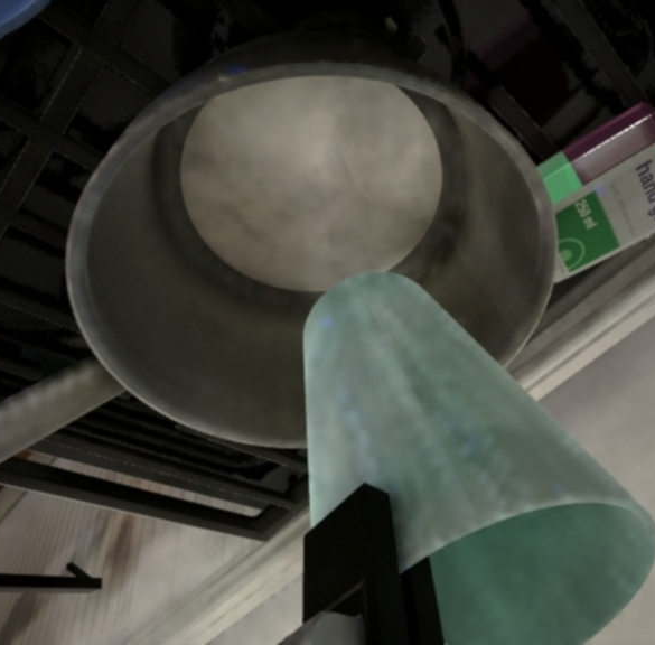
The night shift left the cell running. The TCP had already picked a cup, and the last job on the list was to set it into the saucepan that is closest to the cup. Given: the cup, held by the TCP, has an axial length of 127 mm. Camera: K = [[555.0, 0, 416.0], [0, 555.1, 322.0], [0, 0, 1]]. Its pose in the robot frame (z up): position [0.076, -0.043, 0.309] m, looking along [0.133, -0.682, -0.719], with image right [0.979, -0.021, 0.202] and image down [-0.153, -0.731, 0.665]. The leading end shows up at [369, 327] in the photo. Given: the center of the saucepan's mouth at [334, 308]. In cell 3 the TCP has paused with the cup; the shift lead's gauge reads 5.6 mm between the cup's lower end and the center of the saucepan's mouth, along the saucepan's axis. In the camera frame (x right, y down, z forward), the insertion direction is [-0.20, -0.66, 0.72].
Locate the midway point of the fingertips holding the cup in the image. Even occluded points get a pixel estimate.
[360, 521]
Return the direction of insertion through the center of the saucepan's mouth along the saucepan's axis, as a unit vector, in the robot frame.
[0.00, 0.00, -1.00]
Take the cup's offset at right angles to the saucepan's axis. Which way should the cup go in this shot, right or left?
It should go left.
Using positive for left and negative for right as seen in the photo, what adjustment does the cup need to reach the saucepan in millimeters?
+12.8 mm
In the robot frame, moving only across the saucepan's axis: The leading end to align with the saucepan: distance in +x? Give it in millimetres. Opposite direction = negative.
-13.0
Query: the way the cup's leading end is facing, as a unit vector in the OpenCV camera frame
[-0.32, -0.55, 0.77]
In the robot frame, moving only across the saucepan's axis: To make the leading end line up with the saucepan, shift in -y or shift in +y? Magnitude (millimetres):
8.2 mm +y
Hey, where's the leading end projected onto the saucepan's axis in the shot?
[335, 317]
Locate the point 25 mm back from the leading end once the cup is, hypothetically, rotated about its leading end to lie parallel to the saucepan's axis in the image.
[378, 370]
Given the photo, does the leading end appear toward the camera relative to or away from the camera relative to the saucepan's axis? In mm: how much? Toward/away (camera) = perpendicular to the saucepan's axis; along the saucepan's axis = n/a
8.6 mm away
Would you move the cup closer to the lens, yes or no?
Yes
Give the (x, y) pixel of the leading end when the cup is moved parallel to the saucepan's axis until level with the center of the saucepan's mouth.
[367, 318]
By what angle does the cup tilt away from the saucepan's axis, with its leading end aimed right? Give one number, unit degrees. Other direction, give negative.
-7
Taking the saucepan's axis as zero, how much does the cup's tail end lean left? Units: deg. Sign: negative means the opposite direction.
-7
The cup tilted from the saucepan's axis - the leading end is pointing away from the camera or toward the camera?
away
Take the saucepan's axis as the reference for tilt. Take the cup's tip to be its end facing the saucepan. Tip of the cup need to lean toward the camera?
Yes
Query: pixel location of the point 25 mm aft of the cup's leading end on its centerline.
[385, 363]
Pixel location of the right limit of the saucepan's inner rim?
[548, 271]
